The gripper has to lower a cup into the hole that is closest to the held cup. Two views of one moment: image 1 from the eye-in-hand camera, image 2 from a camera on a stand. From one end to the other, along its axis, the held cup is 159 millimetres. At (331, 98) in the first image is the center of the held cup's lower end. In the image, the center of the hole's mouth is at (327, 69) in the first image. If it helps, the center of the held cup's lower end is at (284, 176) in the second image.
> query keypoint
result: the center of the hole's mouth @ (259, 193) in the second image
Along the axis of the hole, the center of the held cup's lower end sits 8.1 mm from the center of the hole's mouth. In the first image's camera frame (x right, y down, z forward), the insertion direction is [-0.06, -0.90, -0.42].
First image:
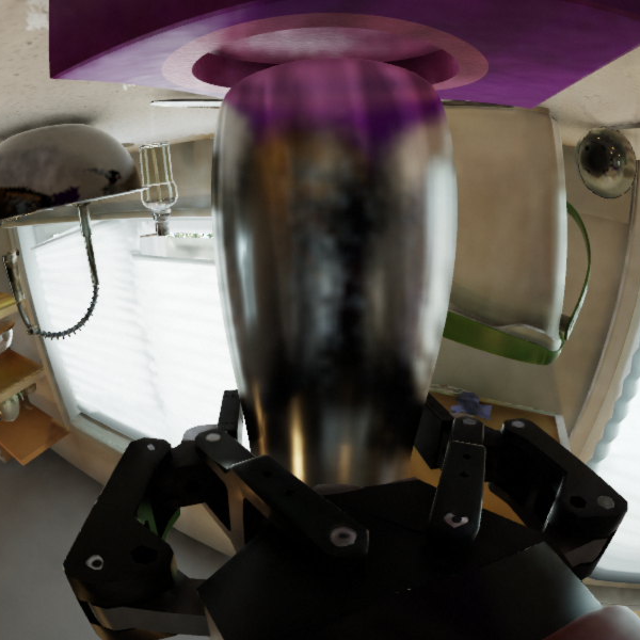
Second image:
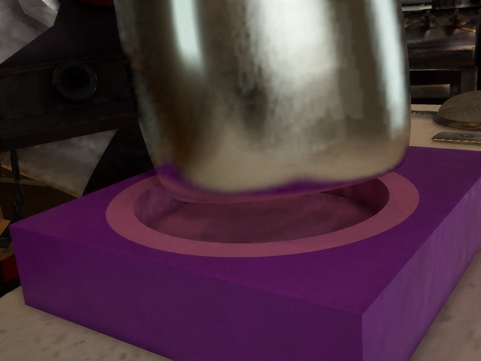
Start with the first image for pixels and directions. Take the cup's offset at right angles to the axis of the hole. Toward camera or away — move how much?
12.3 mm toward the camera.
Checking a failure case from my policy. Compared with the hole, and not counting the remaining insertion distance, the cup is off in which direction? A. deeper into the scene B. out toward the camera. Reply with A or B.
A
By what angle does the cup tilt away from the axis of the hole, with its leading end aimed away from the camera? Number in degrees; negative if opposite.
9
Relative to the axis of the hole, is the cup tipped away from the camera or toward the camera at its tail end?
toward
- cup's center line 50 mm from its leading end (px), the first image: (339, 233)
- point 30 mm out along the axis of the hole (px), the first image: (331, 155)
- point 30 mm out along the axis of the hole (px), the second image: (253, 108)
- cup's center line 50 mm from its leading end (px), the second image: (262, 22)
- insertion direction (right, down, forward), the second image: [0.08, 0.95, 0.29]
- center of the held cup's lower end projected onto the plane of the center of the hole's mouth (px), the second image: (285, 200)
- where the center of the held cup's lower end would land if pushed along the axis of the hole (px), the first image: (329, 77)
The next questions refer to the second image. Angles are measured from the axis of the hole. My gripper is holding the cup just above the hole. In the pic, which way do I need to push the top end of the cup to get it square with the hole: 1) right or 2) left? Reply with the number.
1
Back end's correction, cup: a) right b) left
a
